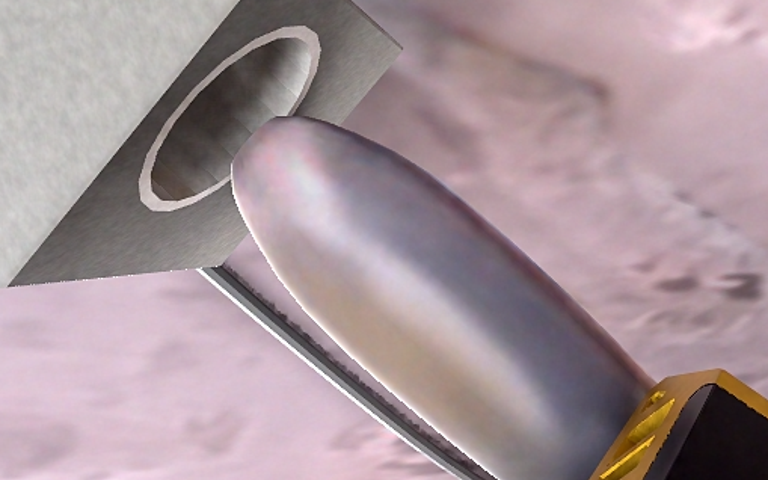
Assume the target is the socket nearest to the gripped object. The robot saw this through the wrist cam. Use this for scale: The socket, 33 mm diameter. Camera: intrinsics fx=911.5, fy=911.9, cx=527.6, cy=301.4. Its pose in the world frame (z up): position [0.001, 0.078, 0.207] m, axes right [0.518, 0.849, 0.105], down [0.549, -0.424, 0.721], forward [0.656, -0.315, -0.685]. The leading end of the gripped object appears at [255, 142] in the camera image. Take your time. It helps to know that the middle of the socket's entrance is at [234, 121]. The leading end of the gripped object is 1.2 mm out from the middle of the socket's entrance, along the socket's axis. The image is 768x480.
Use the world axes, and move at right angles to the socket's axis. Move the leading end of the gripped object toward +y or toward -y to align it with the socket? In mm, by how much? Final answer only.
+y, 3.8 mm
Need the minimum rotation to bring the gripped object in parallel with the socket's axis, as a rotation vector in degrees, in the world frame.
[1, -7, 3]
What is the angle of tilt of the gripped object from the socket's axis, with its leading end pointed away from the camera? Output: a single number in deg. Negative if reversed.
-7.3
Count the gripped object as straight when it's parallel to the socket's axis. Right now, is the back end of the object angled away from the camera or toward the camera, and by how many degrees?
Away from the camera, 7.3 degrees
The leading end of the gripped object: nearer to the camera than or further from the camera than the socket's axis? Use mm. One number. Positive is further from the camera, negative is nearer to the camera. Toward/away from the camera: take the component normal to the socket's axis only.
9.6
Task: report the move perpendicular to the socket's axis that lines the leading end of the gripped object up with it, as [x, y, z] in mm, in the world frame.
[-6.4, 3.8, 6.1]
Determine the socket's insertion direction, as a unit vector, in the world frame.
[-0.75, -0.35, -0.57]
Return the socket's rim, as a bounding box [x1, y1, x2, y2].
[151, 37, 310, 201]
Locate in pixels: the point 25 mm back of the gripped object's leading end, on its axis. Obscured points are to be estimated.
[369, 243]
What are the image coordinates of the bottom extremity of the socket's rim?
[159, 199]
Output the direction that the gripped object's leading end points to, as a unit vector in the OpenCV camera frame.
[-0.74, -0.67, -0.12]
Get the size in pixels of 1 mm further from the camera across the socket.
2.4
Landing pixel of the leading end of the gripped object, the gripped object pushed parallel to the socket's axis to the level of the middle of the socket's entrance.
[250, 137]
